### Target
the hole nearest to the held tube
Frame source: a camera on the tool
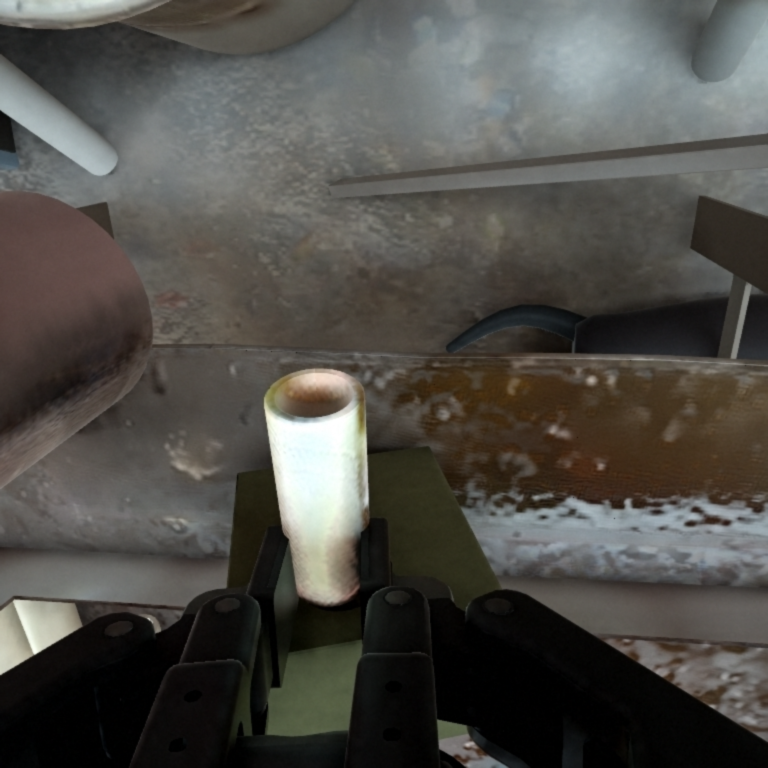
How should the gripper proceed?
Swing the held tube's tail end 11 degrees further from the camera, pivoting on its leading end. Shift the held tube 3 mm to the right. Then push it straight in.
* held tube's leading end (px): (330, 573)
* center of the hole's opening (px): (342, 580)
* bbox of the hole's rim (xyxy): [299, 552, 385, 611]
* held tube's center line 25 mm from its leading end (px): (324, 507)
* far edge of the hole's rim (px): (338, 553)
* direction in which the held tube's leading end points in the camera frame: [0.01, 0.83, 0.55]
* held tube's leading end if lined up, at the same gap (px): (341, 571)
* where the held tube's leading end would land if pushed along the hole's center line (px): (331, 582)
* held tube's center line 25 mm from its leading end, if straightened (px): (321, 495)
